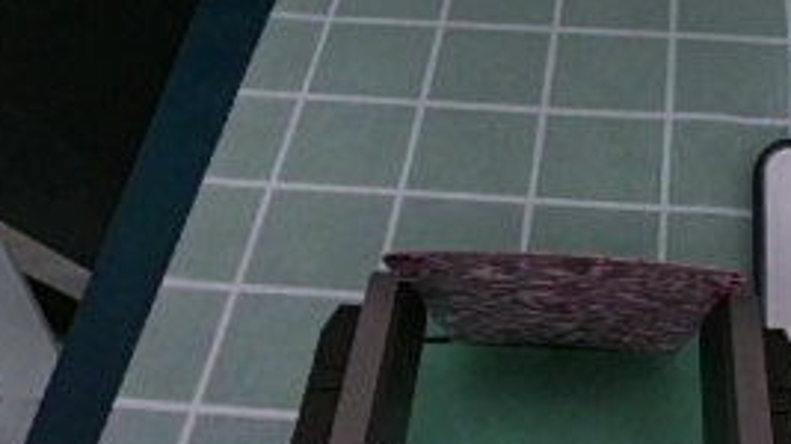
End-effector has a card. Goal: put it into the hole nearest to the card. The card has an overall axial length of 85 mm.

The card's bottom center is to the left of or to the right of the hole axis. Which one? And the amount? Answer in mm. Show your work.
Bottom at (564, 347), hole at (520, 341)
Gap along the axis ≈ 4.8 mm
Pushed straight in, it lands at (565, 352)
Its miss has a component of 40.0 px to the right
Scale that way ≈ 3.85 px/mm
Offset = 40.0 / 3.85 = 10.4 mm
Final answer: 10.4 mm right
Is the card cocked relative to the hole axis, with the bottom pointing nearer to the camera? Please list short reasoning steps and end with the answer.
If it were straight, the card would be seen about 15° from end-on
It's seen about 9° from end-on
Its back end leans 15 - 9 = 6° nearer to the camera, so its bottom points further from the camera
Final answer: No
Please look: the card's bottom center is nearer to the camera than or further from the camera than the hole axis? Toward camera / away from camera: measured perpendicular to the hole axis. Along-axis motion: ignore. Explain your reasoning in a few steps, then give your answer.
Bottom at (564, 347), hole at (520, 341)
Gap along the axis ≈ 4.8 mm
Pushed straight in, it lands at (565, 352)
Its miss has a component of 23.8 px nearer to the camera
Scale that way ≈ 3.77 px/mm
Offset = 23.8 / 3.77 = 6.3 mm
Final answer: Nearer
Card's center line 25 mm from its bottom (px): (564, 330)
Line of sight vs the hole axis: 16 deg
